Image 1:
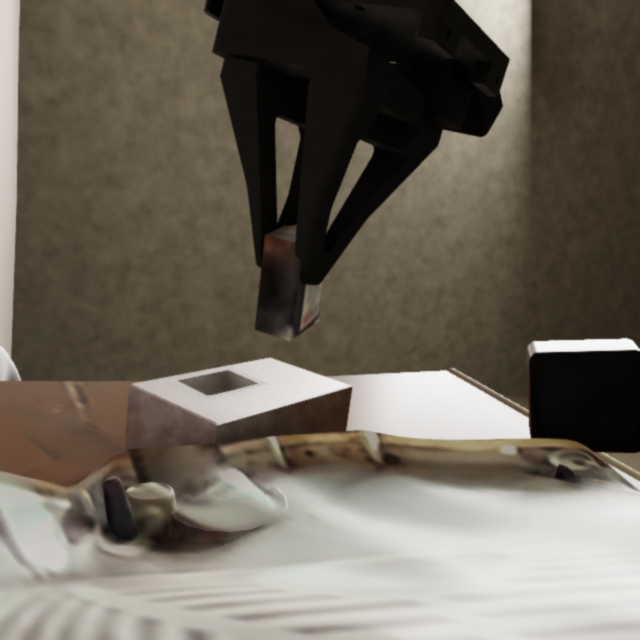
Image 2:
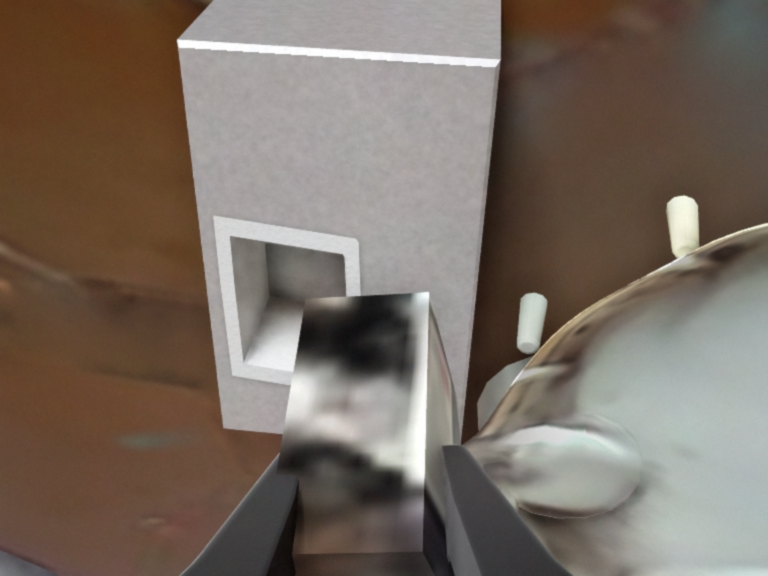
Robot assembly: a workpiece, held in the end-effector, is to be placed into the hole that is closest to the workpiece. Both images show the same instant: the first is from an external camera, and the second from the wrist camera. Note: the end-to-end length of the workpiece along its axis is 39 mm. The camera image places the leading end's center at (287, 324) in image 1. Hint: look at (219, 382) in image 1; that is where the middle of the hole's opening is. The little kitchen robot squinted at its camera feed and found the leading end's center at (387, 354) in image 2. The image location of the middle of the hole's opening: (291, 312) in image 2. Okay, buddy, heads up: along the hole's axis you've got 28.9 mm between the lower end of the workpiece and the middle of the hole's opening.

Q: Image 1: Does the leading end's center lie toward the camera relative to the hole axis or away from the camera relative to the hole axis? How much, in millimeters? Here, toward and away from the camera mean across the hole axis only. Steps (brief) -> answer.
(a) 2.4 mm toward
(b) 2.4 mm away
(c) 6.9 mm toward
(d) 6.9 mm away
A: Image 1: leading end at (287, 324), hole at (219, 382)
Image 2: leading end at (387, 354), hole at (291, 312)
Let g be the gap along the axis, d the offset away from image 1's camera, and s the offset to the right in image 1
s ≈ 26.2 mm
In image 1 it looks 26.4 mm out along the axis: 0.95 g + 0.31 d - 0.02 s = 26.4
In image 2 it looks 15.7 mm across the axis (right is positive): -0.86 d + 0.52 s = 15.7
Solving: g = 29.1 mm, d = -2.4 mm
Final answer: a

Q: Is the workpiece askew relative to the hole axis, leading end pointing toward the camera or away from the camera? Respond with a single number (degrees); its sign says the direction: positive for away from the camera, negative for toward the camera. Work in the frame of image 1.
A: 11

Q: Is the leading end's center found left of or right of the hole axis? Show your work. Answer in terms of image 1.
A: Leading end at (287, 324), hole at (219, 382)
Gap along the axis ≈ 28.9 mm
Pushed straight in, it lands at (279, 390)
Its miss has a component of 61.3 px right
Scale that way ≈ 2.34 px/mm
Offset = 61.3 / 2.34 = 26.2 mm
Final answer: Right

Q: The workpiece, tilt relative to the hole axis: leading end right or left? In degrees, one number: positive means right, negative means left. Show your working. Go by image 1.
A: Leading end at (287, 324)
30 mm back along its center line: (291, 256)
If it were straight, that would be at (296, 253)
The difference has a component of 5.0 px left
At about 2.46 px/mm, that's 5.0 / 2.46 = 2.0 mm
Its tail end leans asin(2.0 / 30) = 4° that way, so its leading end points right
Final answer: 4
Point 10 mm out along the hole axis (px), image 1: (221, 359)
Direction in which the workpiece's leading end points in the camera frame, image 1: [-0.07, 0.92, 0.39]
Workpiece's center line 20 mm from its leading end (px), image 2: (381, 469)
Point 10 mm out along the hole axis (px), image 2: (280, 344)
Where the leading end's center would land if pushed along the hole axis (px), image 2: (404, 252)

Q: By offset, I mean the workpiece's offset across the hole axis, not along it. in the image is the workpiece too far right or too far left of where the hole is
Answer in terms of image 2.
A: too far right

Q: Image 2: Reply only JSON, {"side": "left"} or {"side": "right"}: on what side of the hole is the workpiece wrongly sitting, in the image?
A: {"side": "right"}
